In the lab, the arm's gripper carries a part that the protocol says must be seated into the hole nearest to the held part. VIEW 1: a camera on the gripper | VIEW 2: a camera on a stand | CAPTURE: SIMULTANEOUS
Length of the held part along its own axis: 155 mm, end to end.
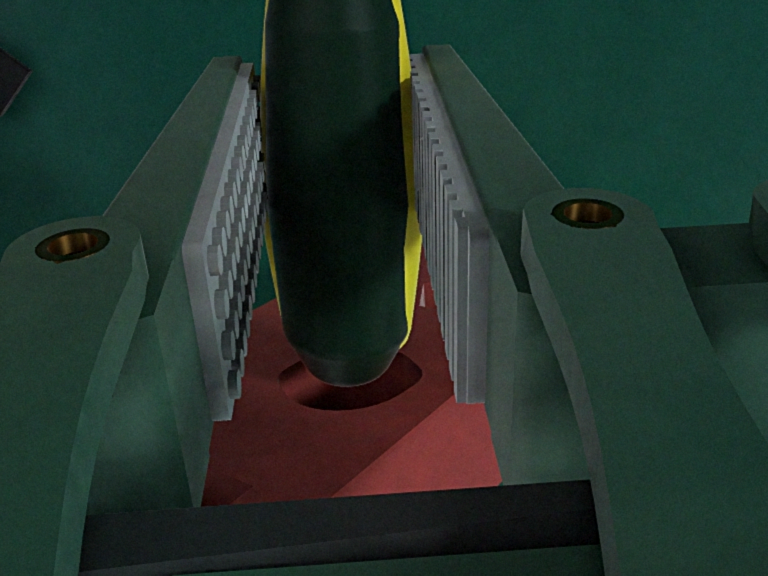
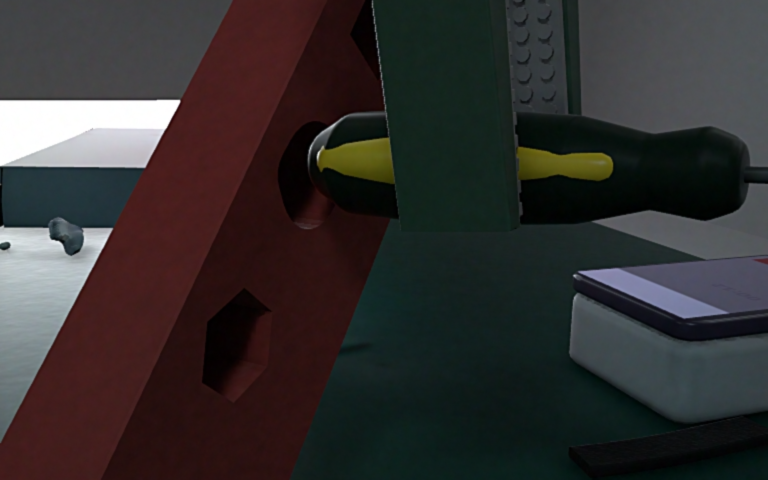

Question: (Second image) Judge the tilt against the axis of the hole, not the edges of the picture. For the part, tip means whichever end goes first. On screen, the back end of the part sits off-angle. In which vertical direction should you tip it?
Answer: Down

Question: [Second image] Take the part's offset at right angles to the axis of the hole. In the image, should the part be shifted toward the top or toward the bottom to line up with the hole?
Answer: Toward the bottom

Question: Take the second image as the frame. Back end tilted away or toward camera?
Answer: toward

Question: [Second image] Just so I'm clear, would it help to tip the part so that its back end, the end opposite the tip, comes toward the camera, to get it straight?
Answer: No
